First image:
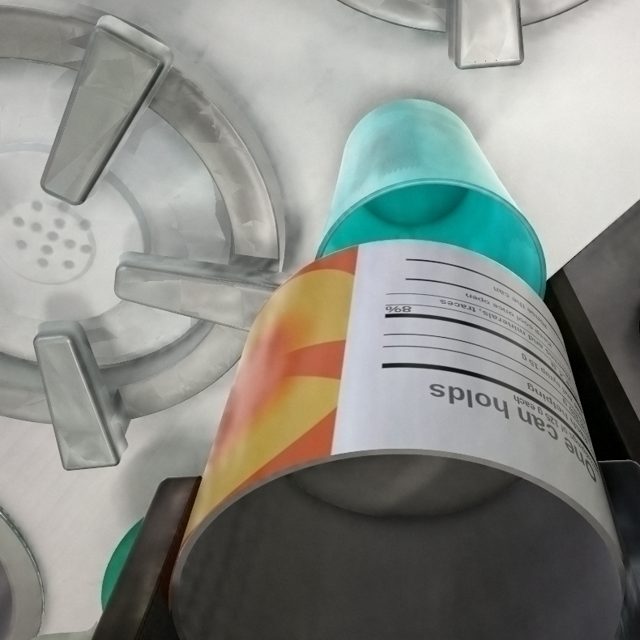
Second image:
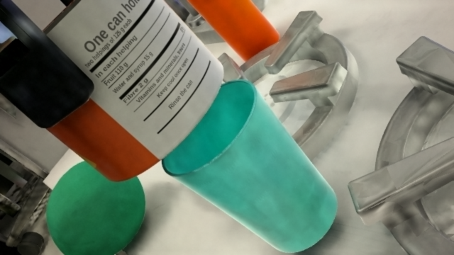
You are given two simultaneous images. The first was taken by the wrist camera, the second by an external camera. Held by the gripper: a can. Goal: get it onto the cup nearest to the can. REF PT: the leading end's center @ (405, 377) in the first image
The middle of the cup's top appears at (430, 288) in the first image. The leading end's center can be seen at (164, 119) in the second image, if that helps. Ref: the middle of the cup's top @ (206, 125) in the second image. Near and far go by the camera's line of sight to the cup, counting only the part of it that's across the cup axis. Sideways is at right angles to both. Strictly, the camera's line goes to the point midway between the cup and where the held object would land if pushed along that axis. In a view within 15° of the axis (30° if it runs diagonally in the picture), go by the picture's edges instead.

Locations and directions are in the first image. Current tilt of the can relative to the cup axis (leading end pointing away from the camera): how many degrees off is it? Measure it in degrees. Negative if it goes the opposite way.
-0.6
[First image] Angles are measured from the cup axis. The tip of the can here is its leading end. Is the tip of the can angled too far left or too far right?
Too far right
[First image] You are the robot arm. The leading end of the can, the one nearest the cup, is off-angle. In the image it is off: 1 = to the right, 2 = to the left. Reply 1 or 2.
1
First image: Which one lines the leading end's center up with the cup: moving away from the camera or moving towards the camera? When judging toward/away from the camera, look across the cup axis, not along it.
towards
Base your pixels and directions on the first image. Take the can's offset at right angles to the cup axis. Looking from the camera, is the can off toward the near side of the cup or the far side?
Far side
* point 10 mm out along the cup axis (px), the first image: (434, 315)
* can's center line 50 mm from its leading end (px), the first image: (401, 589)
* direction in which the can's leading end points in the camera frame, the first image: [-0.01, -0.49, 0.87]
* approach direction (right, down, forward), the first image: [-0.08, -0.47, 0.88]
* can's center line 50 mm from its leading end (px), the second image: (68, 28)
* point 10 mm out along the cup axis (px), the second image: (189, 109)
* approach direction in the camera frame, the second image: [0.63, 0.62, 0.47]
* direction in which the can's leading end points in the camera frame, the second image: [0.64, 0.65, 0.41]
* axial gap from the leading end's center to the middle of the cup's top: 9.6 mm
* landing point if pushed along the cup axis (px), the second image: (180, 133)
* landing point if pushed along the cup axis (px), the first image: (403, 349)
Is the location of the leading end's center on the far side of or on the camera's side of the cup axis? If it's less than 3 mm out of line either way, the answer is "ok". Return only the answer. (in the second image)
far side
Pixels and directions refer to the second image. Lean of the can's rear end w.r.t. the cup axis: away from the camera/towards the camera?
away
